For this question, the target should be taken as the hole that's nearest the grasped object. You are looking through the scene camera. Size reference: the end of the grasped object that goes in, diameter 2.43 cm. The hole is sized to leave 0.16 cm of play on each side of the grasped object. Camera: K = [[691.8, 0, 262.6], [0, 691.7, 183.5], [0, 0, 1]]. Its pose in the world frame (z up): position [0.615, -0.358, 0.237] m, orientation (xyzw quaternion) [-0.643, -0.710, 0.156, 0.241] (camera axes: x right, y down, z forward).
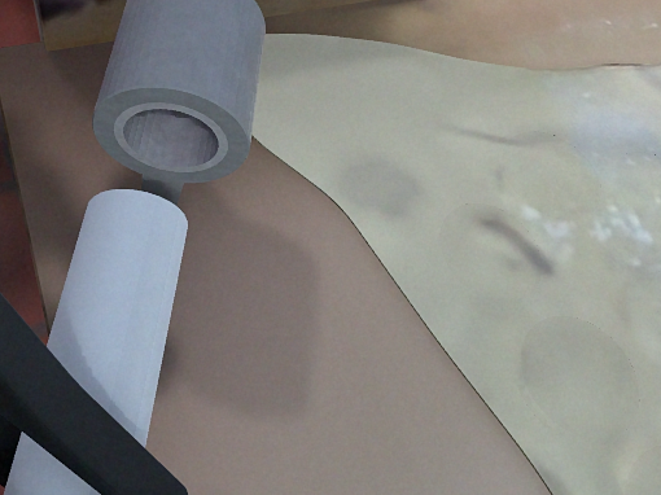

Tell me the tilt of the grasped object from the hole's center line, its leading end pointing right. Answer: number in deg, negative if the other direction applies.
1

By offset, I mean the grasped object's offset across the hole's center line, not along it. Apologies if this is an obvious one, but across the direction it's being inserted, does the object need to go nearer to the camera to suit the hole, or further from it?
further

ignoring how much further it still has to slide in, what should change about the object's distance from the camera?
make it farther

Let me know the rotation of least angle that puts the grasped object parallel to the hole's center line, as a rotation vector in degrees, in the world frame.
[0, 0, 1]

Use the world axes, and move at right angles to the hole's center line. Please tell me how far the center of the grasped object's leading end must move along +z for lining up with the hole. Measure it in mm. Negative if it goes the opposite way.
-15.1

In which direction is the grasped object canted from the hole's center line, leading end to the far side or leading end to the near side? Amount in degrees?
0°

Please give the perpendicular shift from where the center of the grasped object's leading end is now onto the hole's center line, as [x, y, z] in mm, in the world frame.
[0.1, 2.5, -15.1]

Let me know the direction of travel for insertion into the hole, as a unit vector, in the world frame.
[-1.00, 0.04, 0.00]

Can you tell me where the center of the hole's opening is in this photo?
x=171, y=139

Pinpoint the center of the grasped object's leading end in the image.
x=138, y=216

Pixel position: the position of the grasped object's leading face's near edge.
x=143, y=190

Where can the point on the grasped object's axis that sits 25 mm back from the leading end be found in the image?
x=115, y=312

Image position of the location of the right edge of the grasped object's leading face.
x=187, y=226

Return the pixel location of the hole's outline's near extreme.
x=177, y=111

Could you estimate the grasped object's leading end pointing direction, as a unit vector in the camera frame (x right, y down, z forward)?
[0.10, -0.83, 0.55]

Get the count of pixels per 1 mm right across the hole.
3.5

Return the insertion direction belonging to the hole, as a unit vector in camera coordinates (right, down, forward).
[0.10, -0.83, 0.55]

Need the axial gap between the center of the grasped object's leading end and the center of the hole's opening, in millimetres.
34.7

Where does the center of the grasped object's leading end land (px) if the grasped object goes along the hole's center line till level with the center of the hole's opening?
x=163, y=105
